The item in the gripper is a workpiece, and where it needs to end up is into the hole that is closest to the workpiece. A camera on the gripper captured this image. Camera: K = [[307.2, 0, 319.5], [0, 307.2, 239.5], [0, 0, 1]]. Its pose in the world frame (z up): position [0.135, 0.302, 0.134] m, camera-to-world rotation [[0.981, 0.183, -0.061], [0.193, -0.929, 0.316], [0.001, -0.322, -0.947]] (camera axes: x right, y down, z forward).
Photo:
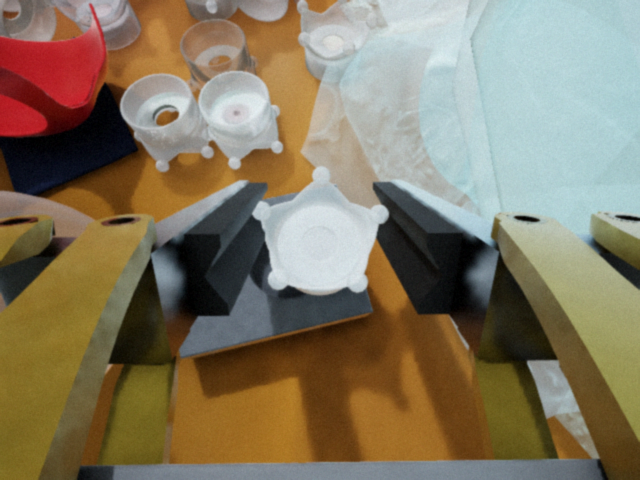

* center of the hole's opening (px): [287, 257]
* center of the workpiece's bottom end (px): [319, 253]
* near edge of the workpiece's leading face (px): [327, 294]
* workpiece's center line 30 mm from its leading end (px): [319, 228]
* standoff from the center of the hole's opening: 5.7 mm
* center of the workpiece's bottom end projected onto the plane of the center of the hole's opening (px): [319, 257]
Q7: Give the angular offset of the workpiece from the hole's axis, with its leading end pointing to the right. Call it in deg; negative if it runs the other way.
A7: 0
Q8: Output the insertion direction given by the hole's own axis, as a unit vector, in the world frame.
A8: [0.00, 0.00, -1.00]
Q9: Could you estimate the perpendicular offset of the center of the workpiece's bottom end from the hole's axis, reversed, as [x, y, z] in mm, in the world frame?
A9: [-15.1, -3.0, 0.0]
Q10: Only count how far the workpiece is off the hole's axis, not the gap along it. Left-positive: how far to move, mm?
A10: 15.1 mm
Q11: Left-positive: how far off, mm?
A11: -15.1 mm
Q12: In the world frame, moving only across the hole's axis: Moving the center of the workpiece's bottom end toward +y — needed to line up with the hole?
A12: no
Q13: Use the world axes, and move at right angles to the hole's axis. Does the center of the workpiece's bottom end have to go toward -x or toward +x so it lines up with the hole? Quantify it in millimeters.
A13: -x, 15.1 mm
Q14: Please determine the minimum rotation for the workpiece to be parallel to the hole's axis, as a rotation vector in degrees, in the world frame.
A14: [2, 0, 0]
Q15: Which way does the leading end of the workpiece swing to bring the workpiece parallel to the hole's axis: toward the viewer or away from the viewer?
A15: away
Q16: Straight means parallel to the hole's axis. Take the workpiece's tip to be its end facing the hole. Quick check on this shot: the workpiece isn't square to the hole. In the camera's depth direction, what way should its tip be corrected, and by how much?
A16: Away from the camera, 2°
